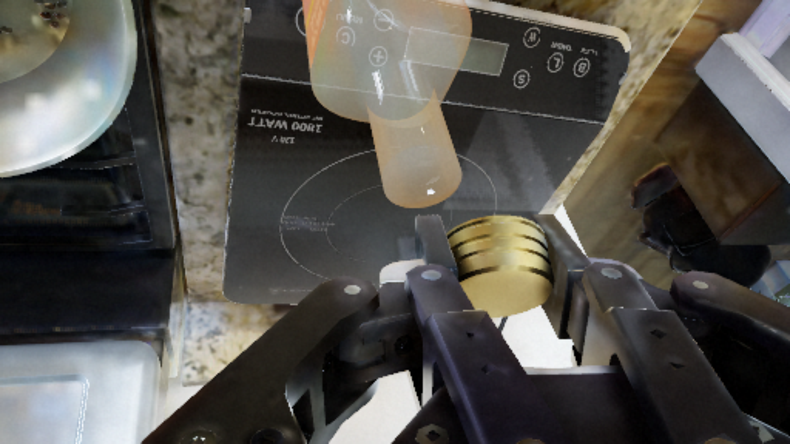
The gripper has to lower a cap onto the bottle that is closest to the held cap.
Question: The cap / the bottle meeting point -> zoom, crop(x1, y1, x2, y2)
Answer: crop(280, 80, 610, 410)
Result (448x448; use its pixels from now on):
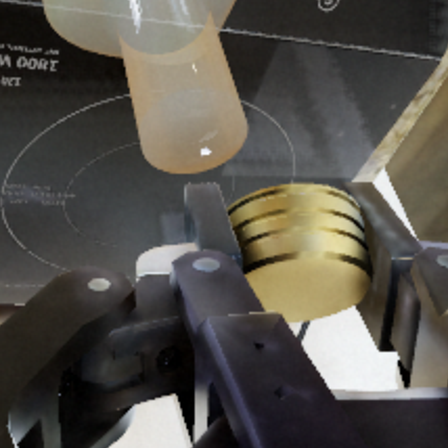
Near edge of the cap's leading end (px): (278, 184)
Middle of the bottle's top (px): (194, 138)
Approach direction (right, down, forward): [-0.16, -0.78, 0.61]
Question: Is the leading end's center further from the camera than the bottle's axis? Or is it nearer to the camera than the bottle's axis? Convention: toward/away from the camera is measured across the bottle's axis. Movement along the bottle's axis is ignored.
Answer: Further
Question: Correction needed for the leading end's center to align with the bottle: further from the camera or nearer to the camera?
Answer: Nearer
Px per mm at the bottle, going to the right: 4.4
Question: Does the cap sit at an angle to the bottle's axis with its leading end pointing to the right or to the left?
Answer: Right
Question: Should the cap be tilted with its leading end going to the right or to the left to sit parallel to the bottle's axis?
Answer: Left
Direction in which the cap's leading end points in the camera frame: [-0.03, -0.82, 0.57]
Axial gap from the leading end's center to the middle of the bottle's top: 23.4 mm
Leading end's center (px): (287, 223)
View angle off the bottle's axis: 49.1°
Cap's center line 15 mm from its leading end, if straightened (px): (307, 283)
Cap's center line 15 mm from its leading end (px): (296, 286)
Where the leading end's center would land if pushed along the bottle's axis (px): (260, 144)
